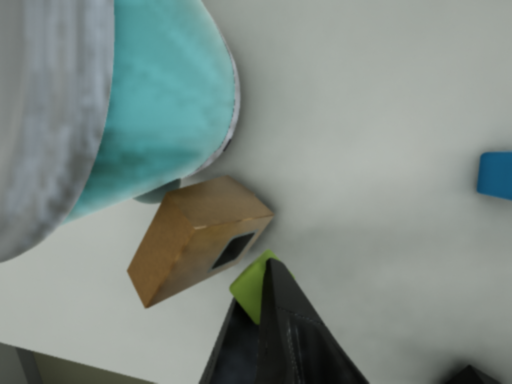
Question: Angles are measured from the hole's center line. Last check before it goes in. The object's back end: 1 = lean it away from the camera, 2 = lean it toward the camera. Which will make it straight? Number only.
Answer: 2
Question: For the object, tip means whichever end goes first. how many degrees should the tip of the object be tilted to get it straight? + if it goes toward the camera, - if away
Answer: -13.6°
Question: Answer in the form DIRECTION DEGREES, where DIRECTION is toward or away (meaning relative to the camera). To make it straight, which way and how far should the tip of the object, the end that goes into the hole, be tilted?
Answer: away 13.6
